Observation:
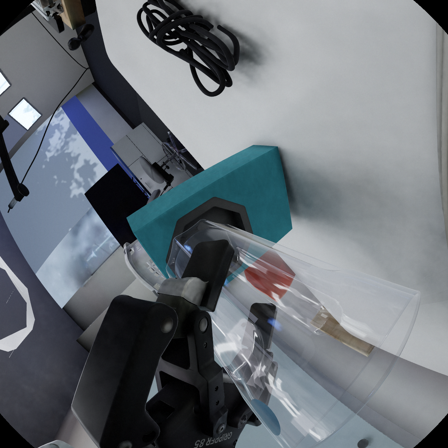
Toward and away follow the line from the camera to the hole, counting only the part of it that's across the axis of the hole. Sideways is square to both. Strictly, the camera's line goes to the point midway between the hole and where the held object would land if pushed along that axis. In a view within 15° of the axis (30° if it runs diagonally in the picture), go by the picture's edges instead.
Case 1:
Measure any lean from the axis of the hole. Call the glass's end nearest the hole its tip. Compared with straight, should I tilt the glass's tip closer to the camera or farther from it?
Closer to the camera.
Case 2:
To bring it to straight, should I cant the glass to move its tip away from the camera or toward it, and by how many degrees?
Tip toward the camera, 2°
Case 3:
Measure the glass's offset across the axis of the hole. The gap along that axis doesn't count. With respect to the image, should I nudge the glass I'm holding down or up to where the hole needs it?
up
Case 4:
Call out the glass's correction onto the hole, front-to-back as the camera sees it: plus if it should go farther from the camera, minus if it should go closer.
+4.5 mm
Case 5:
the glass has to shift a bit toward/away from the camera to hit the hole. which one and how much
away, 4.5 mm
